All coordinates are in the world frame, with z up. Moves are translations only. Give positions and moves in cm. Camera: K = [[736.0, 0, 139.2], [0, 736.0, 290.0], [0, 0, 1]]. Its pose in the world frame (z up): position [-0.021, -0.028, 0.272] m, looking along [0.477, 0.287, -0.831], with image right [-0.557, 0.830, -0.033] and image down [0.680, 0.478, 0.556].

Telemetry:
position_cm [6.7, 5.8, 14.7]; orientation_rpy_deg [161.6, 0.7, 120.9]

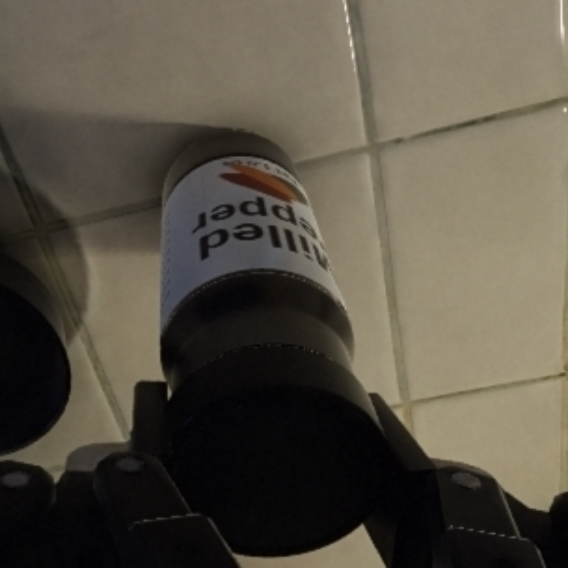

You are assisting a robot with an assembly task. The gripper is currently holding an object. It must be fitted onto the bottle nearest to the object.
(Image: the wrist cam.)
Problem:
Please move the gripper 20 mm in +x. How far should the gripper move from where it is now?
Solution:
[2.0, 0.0, 0.0]
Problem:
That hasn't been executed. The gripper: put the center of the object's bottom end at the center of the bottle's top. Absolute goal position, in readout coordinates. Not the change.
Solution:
[6.5, 5.7, 14.5]
